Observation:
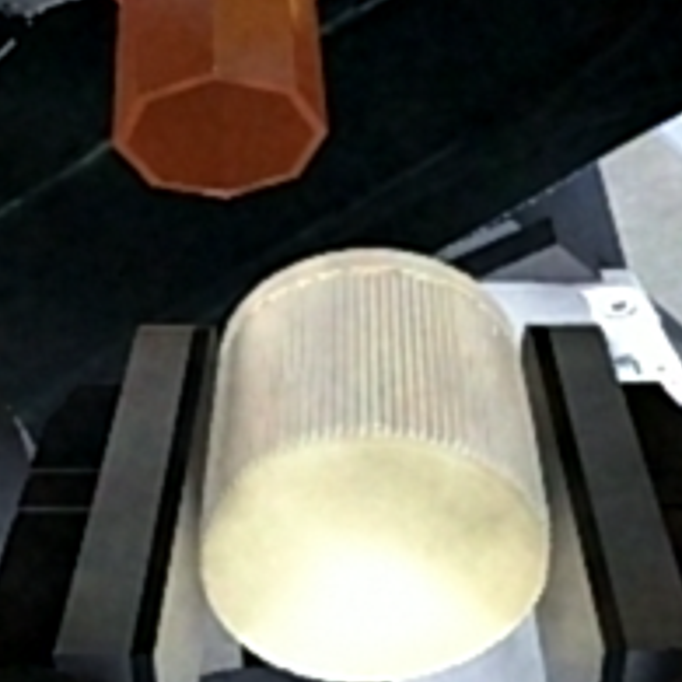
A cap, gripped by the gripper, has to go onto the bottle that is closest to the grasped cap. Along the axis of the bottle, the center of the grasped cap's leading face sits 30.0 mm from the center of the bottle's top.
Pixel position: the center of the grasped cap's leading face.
x=372, y=368
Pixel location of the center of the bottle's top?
x=221, y=139
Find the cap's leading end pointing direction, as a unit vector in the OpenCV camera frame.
[-0.02, -0.44, 0.90]
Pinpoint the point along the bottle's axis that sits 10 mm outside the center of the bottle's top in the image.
x=224, y=212
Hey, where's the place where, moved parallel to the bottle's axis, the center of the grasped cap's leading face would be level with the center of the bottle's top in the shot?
x=345, y=131
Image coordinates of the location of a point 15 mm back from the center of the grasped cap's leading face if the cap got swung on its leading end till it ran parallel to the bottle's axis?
x=389, y=516
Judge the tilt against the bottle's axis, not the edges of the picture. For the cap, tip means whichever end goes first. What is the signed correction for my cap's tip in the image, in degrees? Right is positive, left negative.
-5°
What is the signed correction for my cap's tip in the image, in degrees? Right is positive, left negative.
-5°
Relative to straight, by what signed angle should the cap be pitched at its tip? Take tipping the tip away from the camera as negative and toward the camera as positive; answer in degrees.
+24°
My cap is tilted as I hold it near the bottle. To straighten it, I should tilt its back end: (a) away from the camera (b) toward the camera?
a
